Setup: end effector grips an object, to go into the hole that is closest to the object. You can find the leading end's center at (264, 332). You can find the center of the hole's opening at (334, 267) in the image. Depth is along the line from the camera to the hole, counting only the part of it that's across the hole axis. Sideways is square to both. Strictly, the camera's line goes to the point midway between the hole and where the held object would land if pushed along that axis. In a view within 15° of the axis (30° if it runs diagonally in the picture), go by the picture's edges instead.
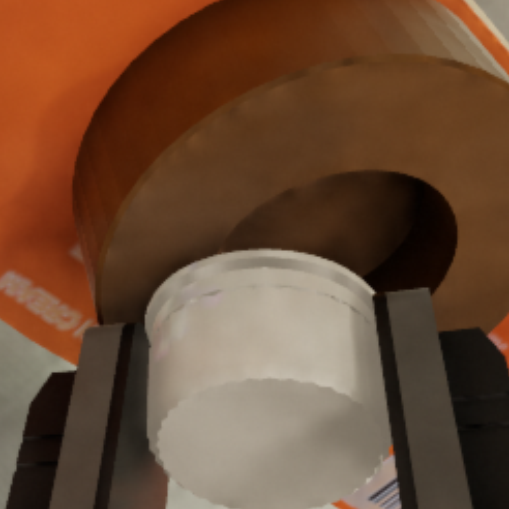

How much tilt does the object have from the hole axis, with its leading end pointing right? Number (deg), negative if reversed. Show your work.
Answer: Leading end at (264, 332)
10 mm back along its center line: (265, 390)
If it were straight, that would be at (287, 389)
The difference has a component of 20.3 px left
At about 8.02 px/mm, that's 20.3 / 8.02 = 2.5 mm
Its rear end leans asin(2.5 / 10) = 14° that way, so its leading end points right
So: 14
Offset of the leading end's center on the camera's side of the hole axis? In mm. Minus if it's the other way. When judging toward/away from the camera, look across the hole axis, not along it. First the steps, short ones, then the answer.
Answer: Leading end at (264, 332), hole at (334, 267)
Gap along the axis ≈ 4.9 mm
Pushed straight in, it lands at (254, 307)
Its miss has a component of 4.2 px away from the camera
Scale that way ≈ 5.07 px/mm
Offset = 4.2 / 5.07 = 0.8 mm
So: -0.8
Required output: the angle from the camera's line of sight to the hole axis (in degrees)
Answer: 47°
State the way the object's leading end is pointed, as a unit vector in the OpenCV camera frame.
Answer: [0.08, -0.65, 0.75]
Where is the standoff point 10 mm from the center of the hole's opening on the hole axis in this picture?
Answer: (360, 320)
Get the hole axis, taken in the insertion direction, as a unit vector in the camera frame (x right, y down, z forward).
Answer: [-0.19, -0.64, 0.75]
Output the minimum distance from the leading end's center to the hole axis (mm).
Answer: 11.9 mm
